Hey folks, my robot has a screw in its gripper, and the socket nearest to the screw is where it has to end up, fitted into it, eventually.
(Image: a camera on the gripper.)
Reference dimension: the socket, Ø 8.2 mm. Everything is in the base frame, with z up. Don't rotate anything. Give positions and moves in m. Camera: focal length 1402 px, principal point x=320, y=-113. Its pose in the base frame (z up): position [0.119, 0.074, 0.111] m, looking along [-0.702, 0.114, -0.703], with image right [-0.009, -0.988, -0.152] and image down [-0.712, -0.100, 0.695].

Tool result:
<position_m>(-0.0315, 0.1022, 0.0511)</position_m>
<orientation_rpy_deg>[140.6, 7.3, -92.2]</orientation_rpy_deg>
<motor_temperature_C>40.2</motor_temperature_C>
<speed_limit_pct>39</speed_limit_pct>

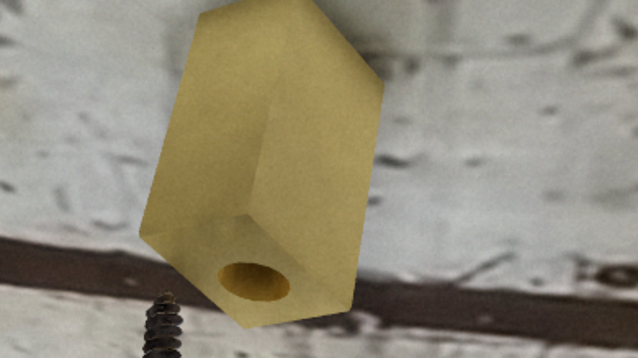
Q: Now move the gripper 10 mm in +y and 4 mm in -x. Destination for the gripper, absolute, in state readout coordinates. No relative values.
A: (-0.0355, 0.1122, 0.0511)
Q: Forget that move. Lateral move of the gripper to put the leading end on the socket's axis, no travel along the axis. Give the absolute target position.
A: (-0.0274, 0.0917, 0.0511)
